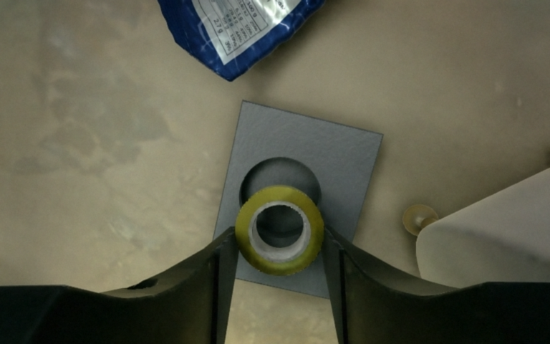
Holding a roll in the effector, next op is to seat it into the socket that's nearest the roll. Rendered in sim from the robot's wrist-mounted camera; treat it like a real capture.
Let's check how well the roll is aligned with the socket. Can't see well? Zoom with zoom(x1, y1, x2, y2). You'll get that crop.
zoom(150, 90, 370, 310)
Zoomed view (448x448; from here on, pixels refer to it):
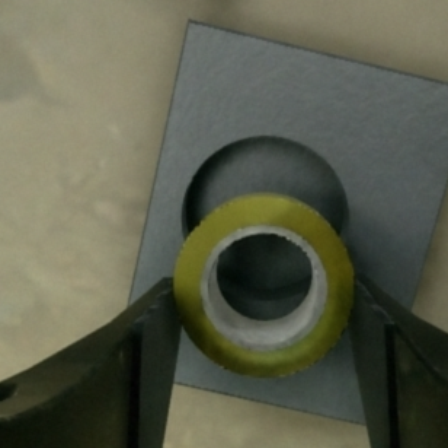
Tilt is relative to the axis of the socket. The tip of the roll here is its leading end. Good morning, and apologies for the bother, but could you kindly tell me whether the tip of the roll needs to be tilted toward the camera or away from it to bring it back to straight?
Toward
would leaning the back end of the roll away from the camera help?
yes
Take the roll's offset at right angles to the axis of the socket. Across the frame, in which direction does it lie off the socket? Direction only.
left
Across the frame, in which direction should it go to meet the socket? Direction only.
right
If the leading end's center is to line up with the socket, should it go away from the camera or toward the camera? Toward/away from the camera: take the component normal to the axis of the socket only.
toward
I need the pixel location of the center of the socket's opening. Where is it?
[265, 220]
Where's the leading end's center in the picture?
[264, 272]
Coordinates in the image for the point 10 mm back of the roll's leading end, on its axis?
[263, 281]
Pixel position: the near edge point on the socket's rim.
[259, 135]
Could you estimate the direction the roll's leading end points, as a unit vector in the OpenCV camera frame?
[0.03, -0.02, 1.00]
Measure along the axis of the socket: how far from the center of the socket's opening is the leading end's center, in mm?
Hard to tell from nearly end-on: probably 7 to 23 mm. A side view would help.
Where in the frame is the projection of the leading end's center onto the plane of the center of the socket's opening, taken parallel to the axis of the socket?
[263, 262]
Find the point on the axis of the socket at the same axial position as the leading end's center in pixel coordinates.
[265, 227]
